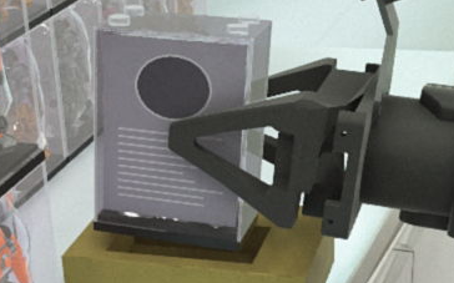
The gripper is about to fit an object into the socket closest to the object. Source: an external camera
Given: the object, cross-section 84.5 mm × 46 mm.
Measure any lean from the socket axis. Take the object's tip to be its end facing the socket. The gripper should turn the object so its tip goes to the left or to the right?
So the tip goes to the right.
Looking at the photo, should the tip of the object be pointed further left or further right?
It should be pointed further right.
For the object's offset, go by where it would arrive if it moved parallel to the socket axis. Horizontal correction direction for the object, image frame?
right
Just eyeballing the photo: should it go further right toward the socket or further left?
It should go further right.
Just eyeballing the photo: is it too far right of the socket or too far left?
It's too far left.
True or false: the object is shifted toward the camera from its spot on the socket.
False
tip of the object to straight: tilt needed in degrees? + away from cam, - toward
+2°
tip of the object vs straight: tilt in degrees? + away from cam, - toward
-2°
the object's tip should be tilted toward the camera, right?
no
